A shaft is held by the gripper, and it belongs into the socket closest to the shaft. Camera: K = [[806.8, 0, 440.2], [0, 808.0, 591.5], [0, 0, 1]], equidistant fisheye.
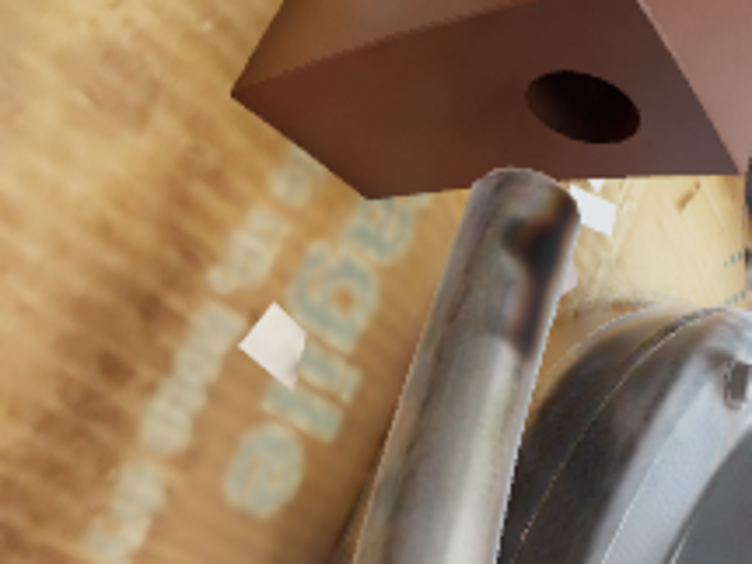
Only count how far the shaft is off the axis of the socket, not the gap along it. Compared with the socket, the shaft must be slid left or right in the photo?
Right
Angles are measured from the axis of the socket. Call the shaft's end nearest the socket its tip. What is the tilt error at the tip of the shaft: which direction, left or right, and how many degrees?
Left, 5.0°
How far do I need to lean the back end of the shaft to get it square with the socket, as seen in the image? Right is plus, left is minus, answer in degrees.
-5.0°
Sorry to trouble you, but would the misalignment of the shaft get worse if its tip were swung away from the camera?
Yes
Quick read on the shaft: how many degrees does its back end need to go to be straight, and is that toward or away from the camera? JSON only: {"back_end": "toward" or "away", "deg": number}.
{"back_end": "away", "deg": 9.7}
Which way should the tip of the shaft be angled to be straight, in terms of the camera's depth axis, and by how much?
Toward the camera, 9.7°
